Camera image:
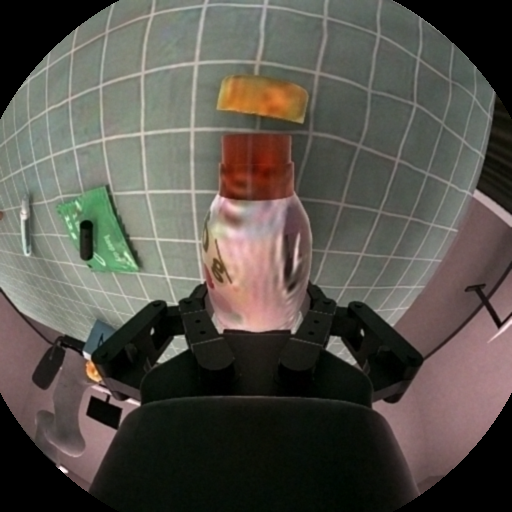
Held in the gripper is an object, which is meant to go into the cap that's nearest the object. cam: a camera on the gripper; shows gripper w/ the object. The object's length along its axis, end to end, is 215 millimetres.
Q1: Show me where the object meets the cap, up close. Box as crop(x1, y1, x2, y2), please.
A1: crop(120, 30, 420, 330)
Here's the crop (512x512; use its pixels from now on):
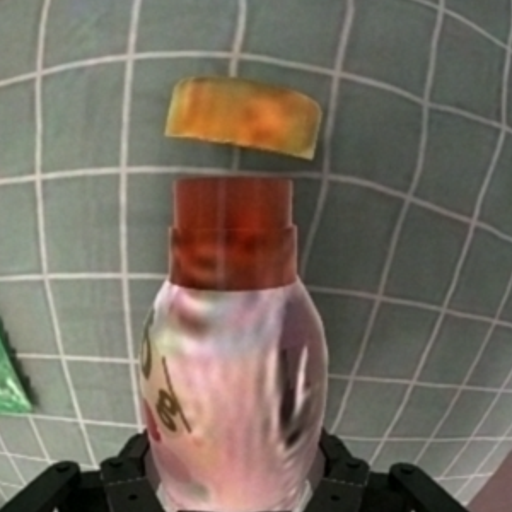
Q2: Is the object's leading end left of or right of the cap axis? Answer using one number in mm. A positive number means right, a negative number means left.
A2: 0.0
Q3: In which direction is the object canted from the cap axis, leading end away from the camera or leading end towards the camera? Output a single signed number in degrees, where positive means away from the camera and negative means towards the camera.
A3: 8
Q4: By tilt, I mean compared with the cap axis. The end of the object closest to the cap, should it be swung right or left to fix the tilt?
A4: It should be swung right.
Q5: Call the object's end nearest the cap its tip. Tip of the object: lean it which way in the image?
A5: Right
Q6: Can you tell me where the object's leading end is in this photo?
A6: [232, 178]
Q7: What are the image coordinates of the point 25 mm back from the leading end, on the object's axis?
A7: [233, 258]
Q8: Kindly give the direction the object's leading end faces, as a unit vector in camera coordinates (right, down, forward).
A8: [-0.01, -0.86, -0.52]
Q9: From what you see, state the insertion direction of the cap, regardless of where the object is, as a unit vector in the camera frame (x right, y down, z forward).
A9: [0.16, -0.77, -0.62]
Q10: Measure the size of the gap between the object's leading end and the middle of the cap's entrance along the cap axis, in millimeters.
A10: 10.9
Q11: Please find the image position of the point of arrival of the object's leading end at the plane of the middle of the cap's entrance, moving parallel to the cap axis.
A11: [239, 143]
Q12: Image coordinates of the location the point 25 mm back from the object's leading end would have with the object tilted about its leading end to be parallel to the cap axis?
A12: [219, 255]
